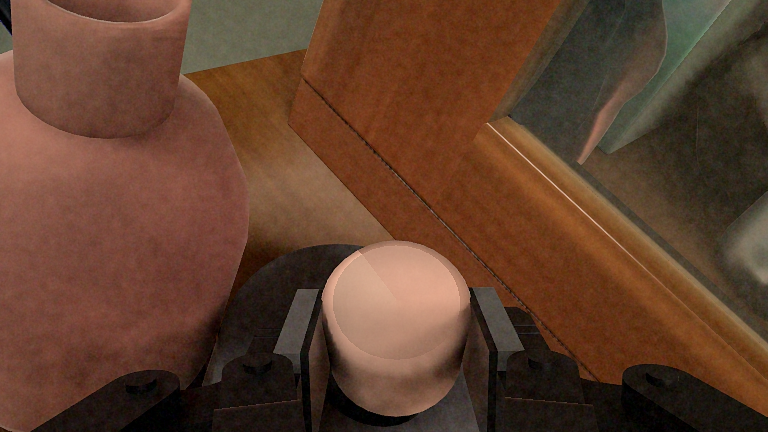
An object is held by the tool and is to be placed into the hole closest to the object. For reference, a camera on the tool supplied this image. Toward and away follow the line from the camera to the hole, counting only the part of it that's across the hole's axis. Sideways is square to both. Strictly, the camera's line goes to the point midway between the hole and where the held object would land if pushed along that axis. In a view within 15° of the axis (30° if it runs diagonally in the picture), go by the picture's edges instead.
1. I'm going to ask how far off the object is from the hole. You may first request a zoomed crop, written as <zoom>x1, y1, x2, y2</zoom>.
<zoom>200, 152, 480, 432</zoom>
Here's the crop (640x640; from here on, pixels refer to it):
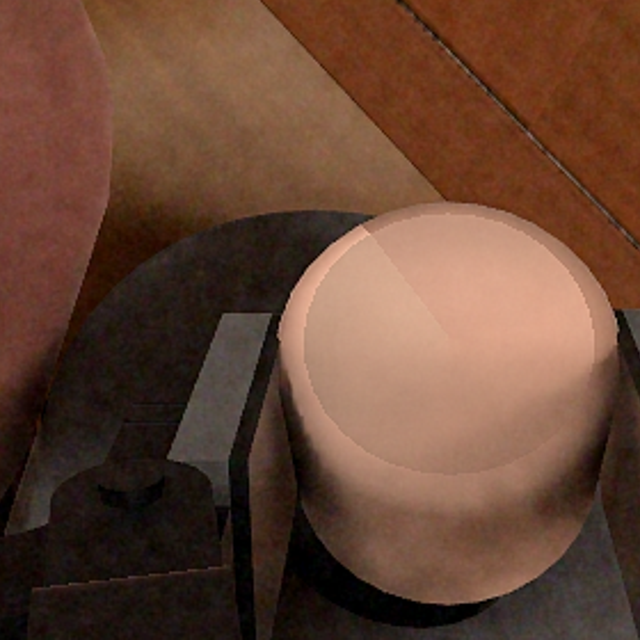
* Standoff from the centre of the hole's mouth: 8.3 mm
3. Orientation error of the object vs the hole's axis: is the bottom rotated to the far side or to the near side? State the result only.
Far side
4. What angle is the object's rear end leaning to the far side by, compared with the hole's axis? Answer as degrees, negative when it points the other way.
-18
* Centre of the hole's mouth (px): (396, 483)
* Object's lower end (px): (446, 452)
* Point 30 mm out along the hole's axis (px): (495, 334)
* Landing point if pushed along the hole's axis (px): (420, 489)
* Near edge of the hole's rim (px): (319, 594)
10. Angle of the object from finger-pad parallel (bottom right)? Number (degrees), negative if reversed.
0
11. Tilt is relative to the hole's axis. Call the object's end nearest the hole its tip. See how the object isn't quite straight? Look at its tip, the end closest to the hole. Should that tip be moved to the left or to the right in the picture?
Left
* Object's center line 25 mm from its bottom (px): (448, 350)
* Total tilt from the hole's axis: 22°
